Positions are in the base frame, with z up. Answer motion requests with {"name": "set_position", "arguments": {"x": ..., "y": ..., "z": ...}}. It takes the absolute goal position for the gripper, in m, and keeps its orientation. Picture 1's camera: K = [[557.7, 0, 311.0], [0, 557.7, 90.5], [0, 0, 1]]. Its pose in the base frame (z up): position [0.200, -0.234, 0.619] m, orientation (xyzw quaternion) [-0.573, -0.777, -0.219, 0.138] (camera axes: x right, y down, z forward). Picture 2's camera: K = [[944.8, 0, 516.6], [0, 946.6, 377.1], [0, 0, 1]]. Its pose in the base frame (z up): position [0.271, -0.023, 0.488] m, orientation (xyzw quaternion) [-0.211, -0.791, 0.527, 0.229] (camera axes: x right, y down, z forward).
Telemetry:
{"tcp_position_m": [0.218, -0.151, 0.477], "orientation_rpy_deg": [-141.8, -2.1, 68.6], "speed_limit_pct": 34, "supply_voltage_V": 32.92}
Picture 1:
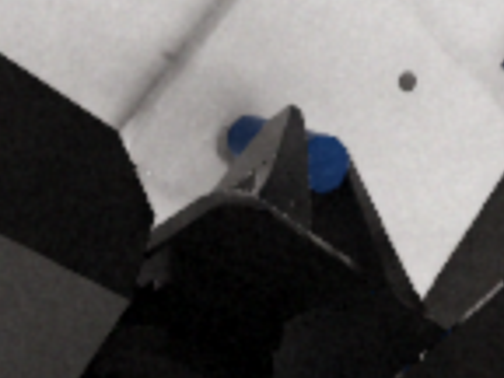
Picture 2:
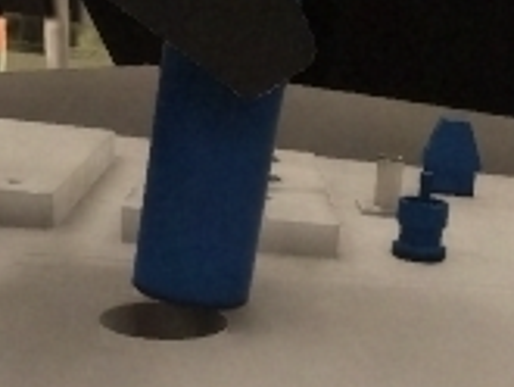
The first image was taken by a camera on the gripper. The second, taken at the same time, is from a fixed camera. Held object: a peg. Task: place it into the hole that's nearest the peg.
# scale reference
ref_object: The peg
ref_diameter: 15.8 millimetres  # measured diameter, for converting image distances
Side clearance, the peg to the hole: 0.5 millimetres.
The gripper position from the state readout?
[0.218, -0.151, 0.477]
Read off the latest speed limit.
34%
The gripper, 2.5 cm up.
{"name": "set_position", "arguments": {"x": 0.218, "y": -0.151, "z": 0.502}}
